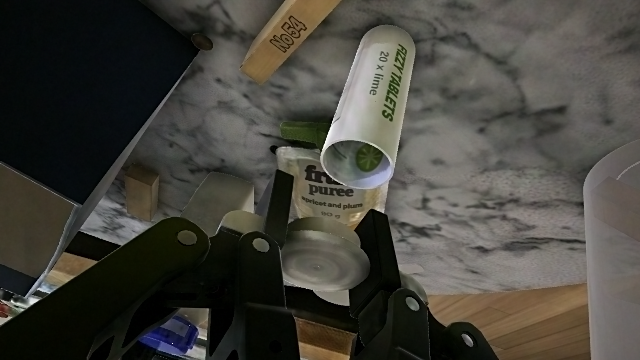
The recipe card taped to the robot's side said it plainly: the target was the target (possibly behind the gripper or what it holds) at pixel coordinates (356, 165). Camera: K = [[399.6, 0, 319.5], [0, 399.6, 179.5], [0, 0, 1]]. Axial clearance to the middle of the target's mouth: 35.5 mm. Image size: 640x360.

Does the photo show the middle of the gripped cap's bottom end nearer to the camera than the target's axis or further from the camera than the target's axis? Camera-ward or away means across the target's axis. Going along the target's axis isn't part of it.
Further

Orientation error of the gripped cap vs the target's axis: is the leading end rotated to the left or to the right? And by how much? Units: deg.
Left, 6°

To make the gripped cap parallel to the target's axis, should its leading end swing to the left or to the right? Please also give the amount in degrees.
Right, 6°

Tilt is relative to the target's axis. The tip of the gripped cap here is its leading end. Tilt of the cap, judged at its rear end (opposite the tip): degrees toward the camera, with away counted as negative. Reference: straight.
4°
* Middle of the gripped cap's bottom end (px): [321, 240]
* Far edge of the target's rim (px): [350, 185]
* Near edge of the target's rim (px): [363, 141]
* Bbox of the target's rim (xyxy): [322, 139, 391, 187]
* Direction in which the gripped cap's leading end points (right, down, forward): [0.15, -0.74, 0.65]
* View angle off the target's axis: 49°
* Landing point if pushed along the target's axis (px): [343, 165]
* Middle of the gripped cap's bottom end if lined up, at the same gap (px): [336, 241]
